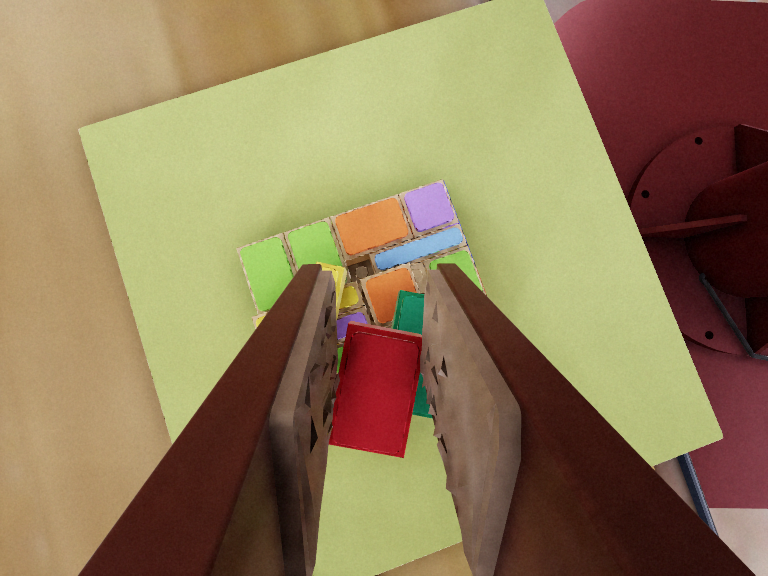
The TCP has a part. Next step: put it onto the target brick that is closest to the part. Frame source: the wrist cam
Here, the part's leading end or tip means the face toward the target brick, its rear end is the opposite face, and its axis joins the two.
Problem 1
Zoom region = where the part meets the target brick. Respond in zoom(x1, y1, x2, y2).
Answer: zoom(250, 240, 490, 480)
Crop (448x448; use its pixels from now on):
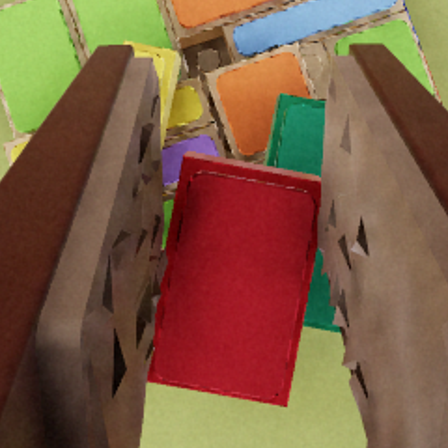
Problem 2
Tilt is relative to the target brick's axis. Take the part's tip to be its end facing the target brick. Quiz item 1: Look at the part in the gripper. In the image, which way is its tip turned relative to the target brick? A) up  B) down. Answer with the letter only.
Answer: A
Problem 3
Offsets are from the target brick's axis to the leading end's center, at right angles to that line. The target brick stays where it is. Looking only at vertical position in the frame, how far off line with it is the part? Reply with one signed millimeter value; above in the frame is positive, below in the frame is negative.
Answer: -4.4 mm
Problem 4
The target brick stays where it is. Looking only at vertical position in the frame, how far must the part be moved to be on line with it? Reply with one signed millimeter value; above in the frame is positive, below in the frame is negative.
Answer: +4.4 mm
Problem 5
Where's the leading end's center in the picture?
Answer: (233, 261)
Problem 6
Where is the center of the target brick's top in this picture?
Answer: (315, 213)
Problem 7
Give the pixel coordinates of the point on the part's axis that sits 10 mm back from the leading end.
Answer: (235, 282)
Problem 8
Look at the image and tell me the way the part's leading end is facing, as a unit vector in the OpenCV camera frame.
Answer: [-0.04, 0.03, 1.00]
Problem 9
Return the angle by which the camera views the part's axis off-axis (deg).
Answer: 12
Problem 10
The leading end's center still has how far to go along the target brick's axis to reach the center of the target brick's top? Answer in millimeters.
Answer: Unclear when looking along the axis: roughly 10 to 21 mm. A side view would settle it.
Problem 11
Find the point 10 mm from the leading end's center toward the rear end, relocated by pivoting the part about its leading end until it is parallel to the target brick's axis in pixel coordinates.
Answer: (234, 277)
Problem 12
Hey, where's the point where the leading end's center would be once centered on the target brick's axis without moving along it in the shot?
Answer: (329, 224)
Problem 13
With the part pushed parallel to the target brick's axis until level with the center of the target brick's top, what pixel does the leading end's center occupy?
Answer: (233, 245)
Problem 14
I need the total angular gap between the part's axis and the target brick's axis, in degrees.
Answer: 3
